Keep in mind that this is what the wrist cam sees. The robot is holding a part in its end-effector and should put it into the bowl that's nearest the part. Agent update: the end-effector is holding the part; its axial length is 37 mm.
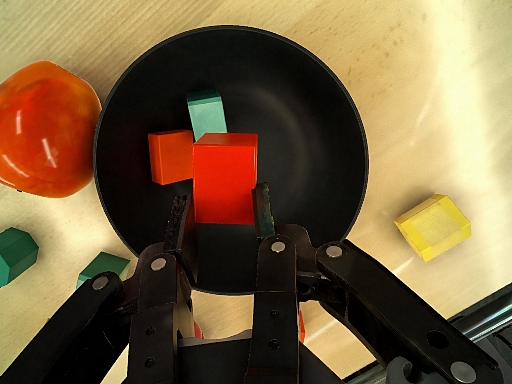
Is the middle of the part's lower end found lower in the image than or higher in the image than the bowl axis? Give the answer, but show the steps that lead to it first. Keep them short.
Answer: Leading end at [231, 166], bowl at [230, 175]
Gap along the axis ≈ 26.8 mm
Pushed straight in, it lands at [235, 157]
Its miss has a component of 18.8 px toward the top of the picture
Scale that way ≈ 1.59 px/mm
Offset = 18.8 / 1.59 = 11.8 mm
Answer: higher
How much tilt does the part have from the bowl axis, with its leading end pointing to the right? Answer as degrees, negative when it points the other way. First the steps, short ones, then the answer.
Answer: Leading end at [231, 166]
30 mm back along its center line: [225, 182]
If it were straight, that would be at [225, 181]
The difference has a component of 0.6 px to the right
At about 2.2 px/mm, that's 0.6 / 2.2 = 0.3 mm
Its back end leans asin(0.3 / 30) = 1° that way, so its leading end points to the left
Answer: -1
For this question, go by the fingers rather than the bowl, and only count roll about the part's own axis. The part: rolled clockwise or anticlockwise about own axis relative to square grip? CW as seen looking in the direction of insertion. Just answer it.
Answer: clockwise
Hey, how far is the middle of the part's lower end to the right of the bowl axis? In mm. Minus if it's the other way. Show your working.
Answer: Leading end at [231, 166], bowl at [230, 175]
Gap along the axis ≈ 26.8 mm
Pushed straight in, it lands at [235, 157]
Its miss has a component of 5.2 px to the right
Scale that way ≈ 1.63 px/mm
Offset = 5.2 / 1.63 = 3.2 mm
Answer: 3.2
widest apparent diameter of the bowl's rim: 270 px
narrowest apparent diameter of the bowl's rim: 260 px
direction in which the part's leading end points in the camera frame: [0.01, -0.30, 0.95]
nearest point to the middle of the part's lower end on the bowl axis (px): [225, 187]
